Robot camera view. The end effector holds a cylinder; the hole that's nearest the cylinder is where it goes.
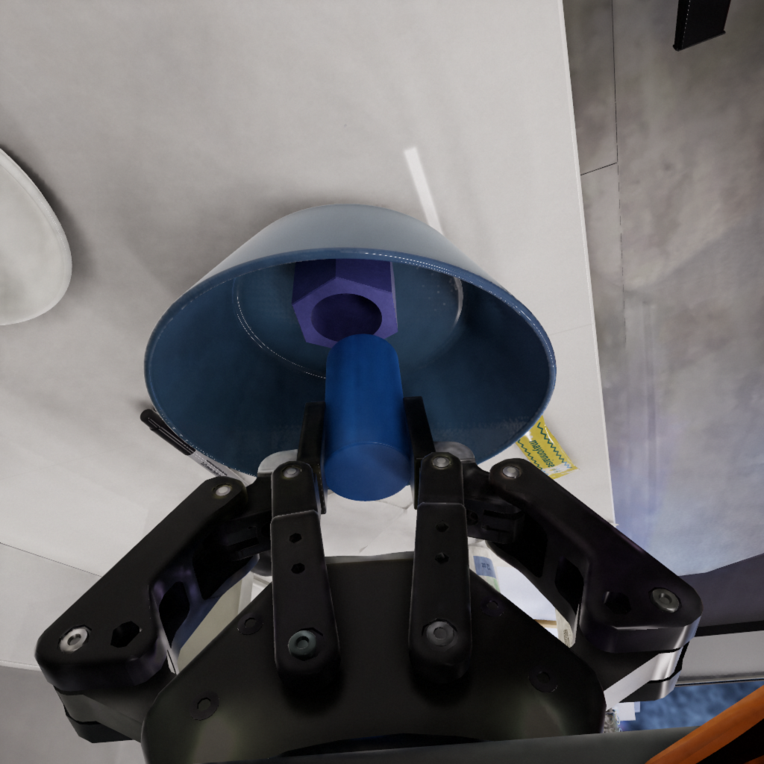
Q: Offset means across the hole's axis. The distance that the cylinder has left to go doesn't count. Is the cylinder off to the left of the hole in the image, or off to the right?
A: It's off to the right.

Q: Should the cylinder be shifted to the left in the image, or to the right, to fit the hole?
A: It should be shifted to the left.

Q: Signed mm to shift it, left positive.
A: 6.7 mm

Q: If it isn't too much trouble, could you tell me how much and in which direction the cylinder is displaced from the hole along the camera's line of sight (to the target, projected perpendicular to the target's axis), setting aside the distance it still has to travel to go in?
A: 5.4 mm away from the camera

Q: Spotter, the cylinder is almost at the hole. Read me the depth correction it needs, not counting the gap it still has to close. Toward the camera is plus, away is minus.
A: +5.4 mm

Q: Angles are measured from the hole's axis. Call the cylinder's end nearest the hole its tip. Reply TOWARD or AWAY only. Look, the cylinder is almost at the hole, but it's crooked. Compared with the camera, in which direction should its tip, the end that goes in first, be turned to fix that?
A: TOWARD

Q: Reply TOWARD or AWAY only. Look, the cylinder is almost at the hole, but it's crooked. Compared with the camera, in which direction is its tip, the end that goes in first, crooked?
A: AWAY

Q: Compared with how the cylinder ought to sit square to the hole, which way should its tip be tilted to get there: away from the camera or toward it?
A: Toward it
